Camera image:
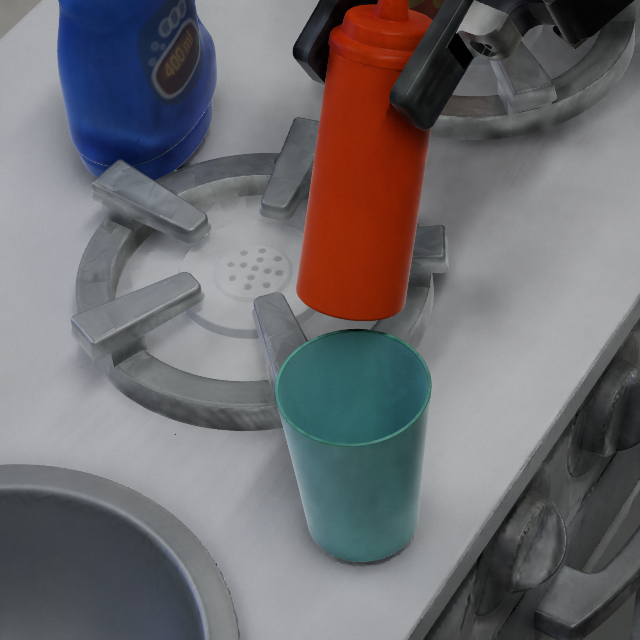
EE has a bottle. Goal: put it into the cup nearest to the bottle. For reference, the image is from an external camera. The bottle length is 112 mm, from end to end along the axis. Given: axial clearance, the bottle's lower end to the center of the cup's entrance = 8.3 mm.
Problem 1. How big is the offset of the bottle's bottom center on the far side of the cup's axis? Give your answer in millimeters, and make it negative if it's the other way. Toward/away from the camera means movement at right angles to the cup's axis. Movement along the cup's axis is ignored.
29.6
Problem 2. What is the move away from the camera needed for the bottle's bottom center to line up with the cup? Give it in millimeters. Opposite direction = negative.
-29.6
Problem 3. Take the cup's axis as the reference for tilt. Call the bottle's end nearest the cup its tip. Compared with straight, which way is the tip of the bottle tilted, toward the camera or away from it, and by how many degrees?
Toward the camera, 21.1°
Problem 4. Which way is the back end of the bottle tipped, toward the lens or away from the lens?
Away from the lens
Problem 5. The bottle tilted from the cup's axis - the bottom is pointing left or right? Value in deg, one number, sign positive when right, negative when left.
-11.3
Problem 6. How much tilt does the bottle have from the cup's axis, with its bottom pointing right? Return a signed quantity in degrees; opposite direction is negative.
-11.3
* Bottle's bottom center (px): (350, 298)
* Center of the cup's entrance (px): (353, 385)
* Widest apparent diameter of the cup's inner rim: 148 px
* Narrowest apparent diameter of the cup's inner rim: 111 px
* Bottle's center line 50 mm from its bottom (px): (371, 151)
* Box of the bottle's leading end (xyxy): [295, 274, 404, 322]
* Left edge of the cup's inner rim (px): (278, 391)
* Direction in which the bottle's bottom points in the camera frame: [-0.13, 0.90, 0.43]
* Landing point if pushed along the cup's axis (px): (351, 316)
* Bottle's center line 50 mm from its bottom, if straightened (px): (341, 183)
